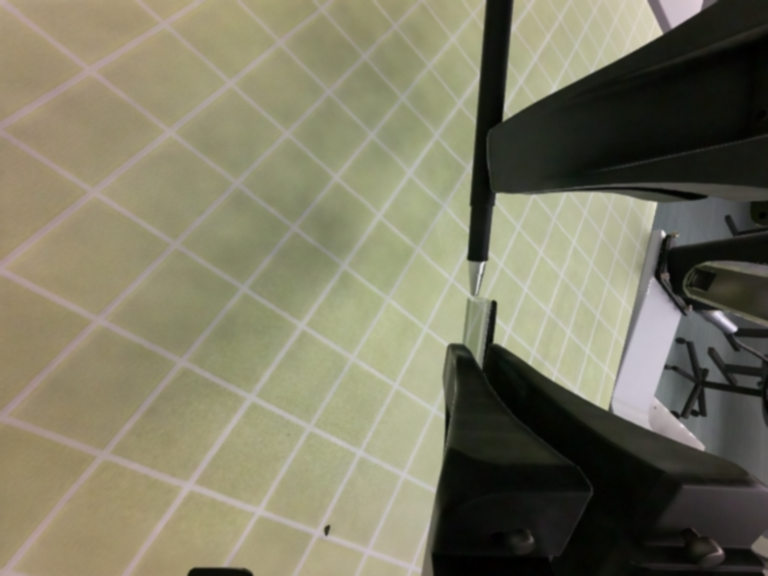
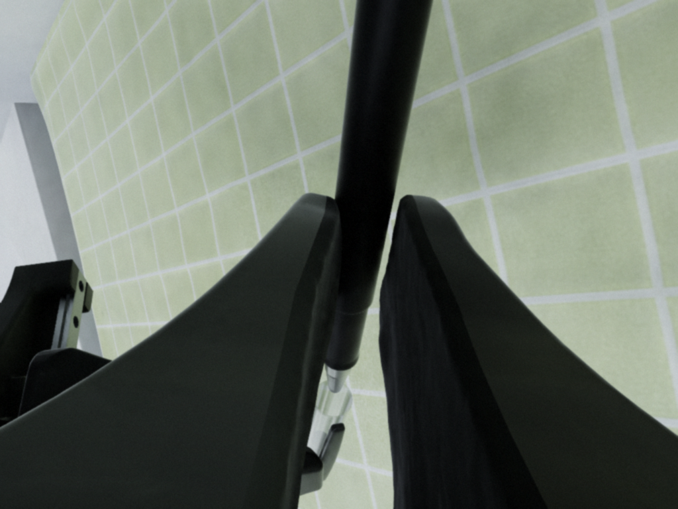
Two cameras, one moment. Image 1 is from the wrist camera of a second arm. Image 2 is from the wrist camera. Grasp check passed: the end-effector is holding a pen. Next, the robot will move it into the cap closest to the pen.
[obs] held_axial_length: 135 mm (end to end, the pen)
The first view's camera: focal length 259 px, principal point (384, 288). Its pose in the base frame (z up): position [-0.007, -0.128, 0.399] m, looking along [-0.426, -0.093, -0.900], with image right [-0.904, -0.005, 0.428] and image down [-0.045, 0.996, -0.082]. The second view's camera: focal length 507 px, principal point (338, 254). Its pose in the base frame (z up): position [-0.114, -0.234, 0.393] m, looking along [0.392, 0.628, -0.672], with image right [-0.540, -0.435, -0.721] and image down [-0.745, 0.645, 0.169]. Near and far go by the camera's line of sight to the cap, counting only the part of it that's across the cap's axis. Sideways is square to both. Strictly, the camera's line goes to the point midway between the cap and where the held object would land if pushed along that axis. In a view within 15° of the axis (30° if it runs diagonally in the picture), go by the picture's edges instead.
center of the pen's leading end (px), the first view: (474, 295)
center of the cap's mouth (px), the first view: (478, 299)
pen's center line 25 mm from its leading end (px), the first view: (479, 236)
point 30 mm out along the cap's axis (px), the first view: (488, 227)
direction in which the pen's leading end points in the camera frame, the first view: [0.01, 0.96, 0.27]
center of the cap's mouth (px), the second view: (332, 398)
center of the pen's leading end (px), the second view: (334, 387)
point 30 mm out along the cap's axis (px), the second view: (353, 334)
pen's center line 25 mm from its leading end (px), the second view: (343, 329)
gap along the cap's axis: 1.5 mm
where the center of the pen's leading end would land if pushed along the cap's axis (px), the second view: (334, 390)
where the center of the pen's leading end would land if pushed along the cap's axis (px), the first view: (473, 298)
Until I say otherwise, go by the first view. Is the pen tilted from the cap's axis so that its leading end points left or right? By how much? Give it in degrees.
2° right
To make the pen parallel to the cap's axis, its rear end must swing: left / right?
right
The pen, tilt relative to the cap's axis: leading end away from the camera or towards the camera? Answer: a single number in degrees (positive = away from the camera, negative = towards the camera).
4
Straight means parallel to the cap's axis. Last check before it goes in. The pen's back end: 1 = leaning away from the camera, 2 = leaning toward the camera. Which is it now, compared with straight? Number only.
2
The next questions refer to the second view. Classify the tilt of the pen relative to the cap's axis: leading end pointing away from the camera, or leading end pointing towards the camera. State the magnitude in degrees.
1° towards
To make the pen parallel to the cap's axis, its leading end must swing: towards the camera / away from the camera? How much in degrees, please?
1° away
